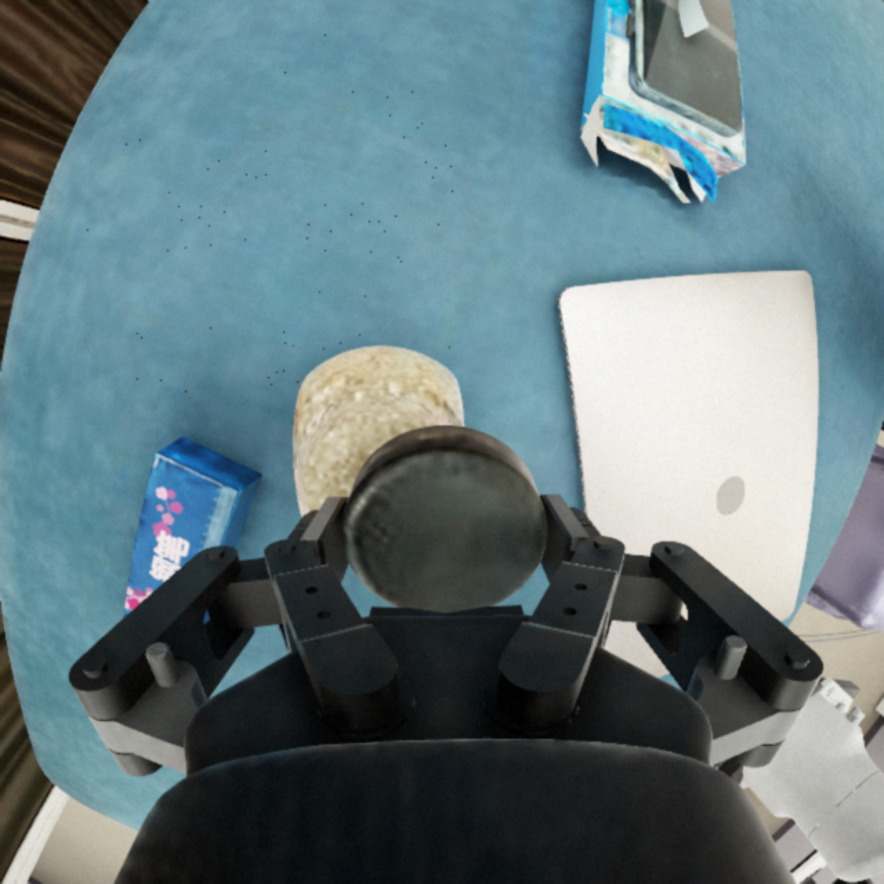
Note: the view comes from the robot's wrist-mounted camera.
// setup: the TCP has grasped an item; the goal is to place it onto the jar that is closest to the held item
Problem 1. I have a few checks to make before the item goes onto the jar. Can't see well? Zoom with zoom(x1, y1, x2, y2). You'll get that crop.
zoom(250, 220, 640, 610)
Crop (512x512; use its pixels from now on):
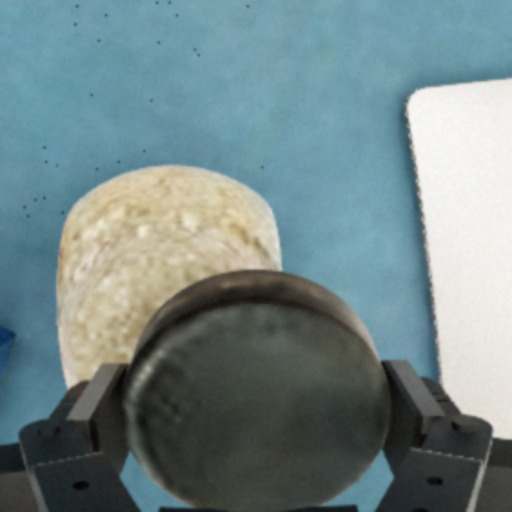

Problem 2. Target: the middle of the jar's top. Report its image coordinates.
(168, 354)

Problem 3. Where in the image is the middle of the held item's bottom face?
(255, 384)

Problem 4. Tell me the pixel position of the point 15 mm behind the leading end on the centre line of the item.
(255, 417)

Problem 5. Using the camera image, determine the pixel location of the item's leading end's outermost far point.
(264, 477)

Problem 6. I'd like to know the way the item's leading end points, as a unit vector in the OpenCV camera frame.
[0.00, -0.40, 0.92]

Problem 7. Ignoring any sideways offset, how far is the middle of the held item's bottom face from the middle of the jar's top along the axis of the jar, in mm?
10 mm

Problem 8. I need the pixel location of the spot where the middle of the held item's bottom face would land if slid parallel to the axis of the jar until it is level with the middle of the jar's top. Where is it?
(251, 371)

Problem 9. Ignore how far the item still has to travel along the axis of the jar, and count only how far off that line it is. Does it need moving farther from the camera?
No.

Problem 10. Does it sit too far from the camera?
Yes.

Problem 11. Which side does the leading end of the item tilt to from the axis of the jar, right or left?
right

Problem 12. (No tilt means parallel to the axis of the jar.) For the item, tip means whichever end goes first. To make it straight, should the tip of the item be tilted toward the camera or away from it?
The tip should be tilted 9° away from the camera.
